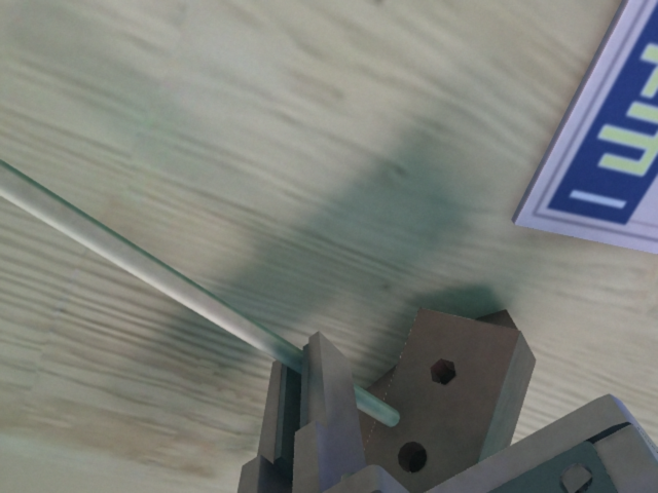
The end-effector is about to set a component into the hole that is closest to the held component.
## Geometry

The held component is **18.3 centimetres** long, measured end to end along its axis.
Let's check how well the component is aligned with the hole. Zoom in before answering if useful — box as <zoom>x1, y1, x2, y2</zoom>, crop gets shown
<zoom>320, 350, 460, 490</zoom>
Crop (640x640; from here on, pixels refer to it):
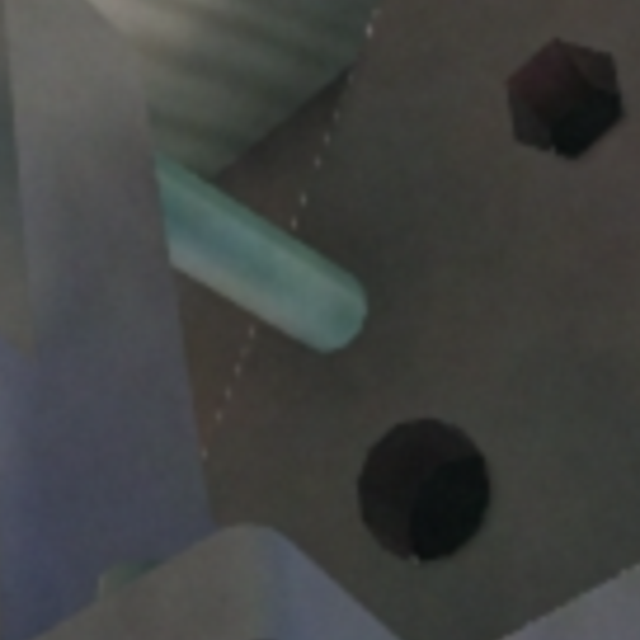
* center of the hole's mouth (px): (423, 489)
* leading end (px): (336, 314)
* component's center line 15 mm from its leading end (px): (229, 248)
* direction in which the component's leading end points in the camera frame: [0.60, 0.50, 0.62]
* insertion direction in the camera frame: [0.44, 0.50, 0.75]
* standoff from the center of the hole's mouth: 12 mm
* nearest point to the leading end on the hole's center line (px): (368, 450)
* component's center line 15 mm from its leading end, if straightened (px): (263, 256)
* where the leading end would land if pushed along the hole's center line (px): (390, 357)

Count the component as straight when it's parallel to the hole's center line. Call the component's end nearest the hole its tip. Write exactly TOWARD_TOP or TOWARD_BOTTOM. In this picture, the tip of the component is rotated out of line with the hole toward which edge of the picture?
TOWARD_BOTTOM

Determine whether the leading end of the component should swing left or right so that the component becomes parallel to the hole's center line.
left

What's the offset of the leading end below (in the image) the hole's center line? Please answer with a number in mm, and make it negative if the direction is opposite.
-11

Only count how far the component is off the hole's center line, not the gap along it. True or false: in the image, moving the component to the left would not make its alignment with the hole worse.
False

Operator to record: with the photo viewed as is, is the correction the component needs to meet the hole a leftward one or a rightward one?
Rightward
